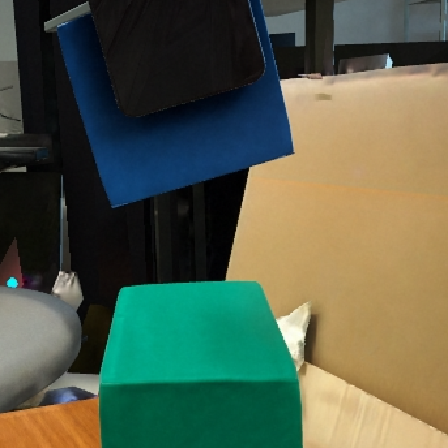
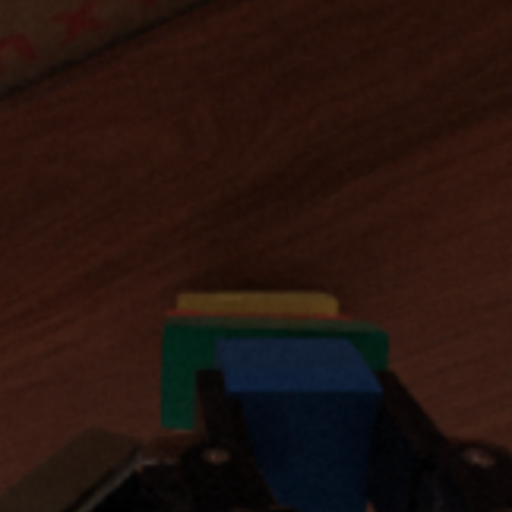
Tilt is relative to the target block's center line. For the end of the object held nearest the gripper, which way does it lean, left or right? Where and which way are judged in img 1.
left
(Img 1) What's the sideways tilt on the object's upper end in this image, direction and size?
Left, 14°
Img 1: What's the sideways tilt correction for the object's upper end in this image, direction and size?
Right, 14°
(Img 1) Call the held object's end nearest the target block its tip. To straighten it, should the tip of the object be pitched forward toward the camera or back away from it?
The tip should be pitched forward toward the camera.
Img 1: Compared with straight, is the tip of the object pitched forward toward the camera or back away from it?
The tip is pitched back away from the camera.
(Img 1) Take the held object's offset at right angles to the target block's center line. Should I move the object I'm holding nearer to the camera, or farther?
I should move it nearer.
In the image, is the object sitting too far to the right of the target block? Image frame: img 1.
Yes
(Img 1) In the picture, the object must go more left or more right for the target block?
More left
